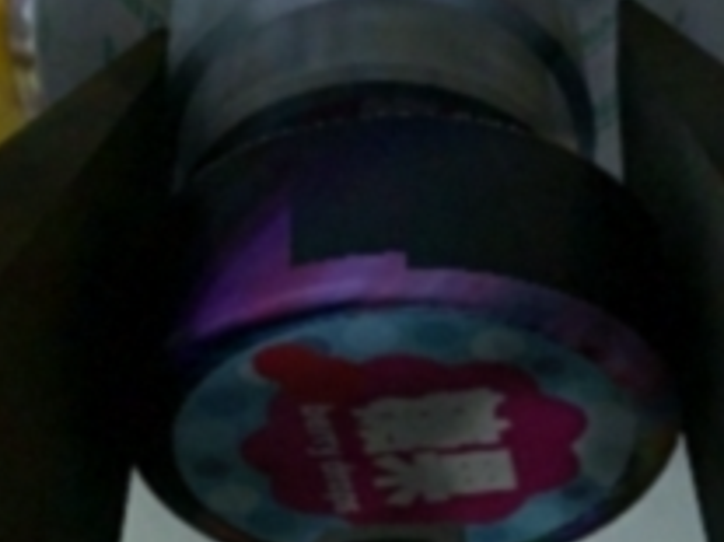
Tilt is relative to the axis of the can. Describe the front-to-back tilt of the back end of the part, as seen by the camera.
Leaning away from the camera
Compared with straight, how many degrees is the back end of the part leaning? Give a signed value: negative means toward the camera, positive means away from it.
+10°
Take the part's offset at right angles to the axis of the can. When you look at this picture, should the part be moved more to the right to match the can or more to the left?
left
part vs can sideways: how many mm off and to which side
1.9 mm, right
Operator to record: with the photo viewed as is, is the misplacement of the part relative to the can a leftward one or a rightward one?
Rightward
